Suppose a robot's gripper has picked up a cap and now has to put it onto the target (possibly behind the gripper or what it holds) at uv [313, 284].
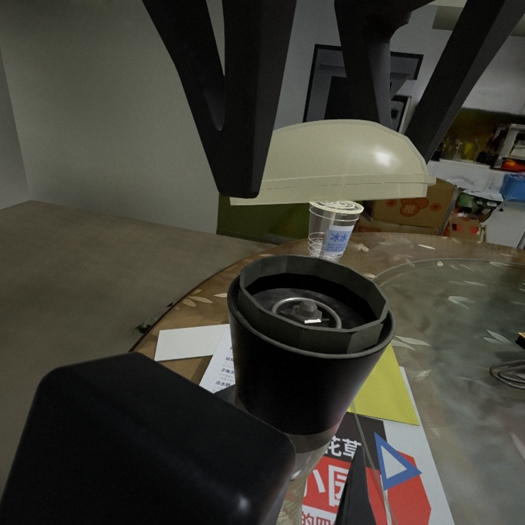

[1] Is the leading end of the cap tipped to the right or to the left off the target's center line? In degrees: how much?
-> Right, 12°
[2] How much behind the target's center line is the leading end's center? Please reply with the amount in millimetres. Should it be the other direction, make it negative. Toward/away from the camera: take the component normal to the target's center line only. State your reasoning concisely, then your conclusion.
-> Leading end at (322, 201), target at (313, 284)
Gap along the axis ≈ 29.6 mm
Pushed straight on, it lands at (304, 288)
Its miss has a component of 4.8 px toward the viewer
Scale that way ≈ 1.38 px/mm
Offset = 4.8 / 1.38 = 3.5 mm
So: -3.5
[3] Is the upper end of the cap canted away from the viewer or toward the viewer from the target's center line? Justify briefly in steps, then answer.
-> If it were straight, the cap would be seen about 78° from end-on
It's seen about 90° from end-on
Its upper end leans 90 - 78 = 12° away from the viewer, so its leading end points toward the viewer
So: Away
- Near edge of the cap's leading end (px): (314, 200)
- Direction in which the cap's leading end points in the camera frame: [0.04, 0.98, 0.18]
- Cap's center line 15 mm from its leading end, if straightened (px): (333, 147)
